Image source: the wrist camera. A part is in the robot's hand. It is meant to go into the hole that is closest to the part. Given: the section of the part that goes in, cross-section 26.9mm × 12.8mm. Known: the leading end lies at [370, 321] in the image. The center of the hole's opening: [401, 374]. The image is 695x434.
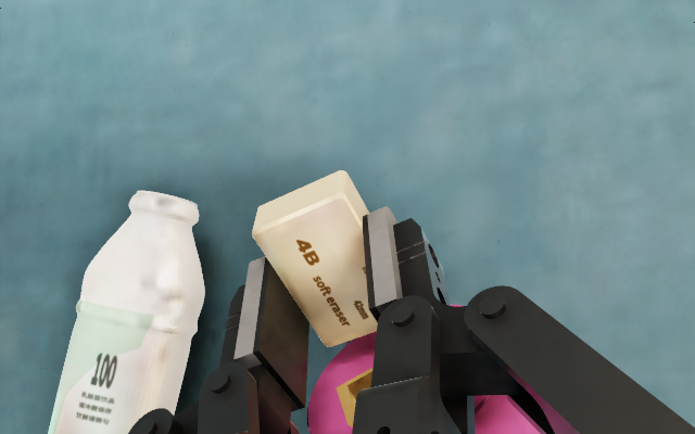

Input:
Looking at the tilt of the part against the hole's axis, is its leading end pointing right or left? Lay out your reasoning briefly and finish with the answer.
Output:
Leading end at [370, 321]
30 mm back along its center line: [320, 241]
If it were straight, that would be at [322, 236]
The difference has a component of 3.6 px left
At about 3.79 px/mm, that's 3.6 / 3.79 = 0.9 mm
Its back end leans asin(0.9 / 30) = 2° that way, so its leading end points right
=> Right
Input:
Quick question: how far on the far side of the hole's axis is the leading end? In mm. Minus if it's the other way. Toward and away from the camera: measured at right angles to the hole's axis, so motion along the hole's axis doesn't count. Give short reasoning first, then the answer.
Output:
Leading end at [370, 321], hole at [401, 374]
Gap along the axis ≈ 6.2 mm
Pushed straight in, it lands at [380, 337]
Its miss has a component of 42.1 px to the far side
Scale that way ≈ 2.11 px/mm
Offset = 42.1 / 2.11 = 20.0 mm
=> +20.0
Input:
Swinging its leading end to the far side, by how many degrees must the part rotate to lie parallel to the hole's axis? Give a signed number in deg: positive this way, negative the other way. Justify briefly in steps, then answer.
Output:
Leading end at [370, 321]
30 mm back along its center line: [320, 241]
If it were straight, that would be at [322, 236]
The difference has a component of 3.3 px to the near side
At about 1.51 px/mm, that's 3.3 / 1.51 = 2.2 mm
Its back end leans asin(2.2 / 30) = 4° that way, so its leading end points to the far side
=> -4
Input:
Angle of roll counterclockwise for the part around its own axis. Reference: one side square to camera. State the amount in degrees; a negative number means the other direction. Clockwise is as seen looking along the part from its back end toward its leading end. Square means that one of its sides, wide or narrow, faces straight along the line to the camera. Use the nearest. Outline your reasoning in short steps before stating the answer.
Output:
Across its leading end, its midline runs from [329, 337] to [414, 304]
Square to the camera, that would run from [331, 346] to [410, 296]
So it's rolled about 20° clockwise
=> -20
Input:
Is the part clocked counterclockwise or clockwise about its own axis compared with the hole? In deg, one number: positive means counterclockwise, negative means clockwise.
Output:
-16
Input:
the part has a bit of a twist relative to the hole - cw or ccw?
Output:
cw
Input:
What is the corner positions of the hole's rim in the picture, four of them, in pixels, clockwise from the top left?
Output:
[346, 385], [441, 332], [460, 362], [358, 418]
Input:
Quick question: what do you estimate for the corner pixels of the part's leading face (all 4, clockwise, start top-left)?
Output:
[330, 322], [412, 290], [415, 319], [328, 352]
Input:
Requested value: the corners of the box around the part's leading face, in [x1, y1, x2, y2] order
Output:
[328, 290, 415, 352]
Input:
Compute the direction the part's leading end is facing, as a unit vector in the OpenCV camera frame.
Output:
[0.45, 0.76, 0.46]
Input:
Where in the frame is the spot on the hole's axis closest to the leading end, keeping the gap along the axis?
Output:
[391, 356]
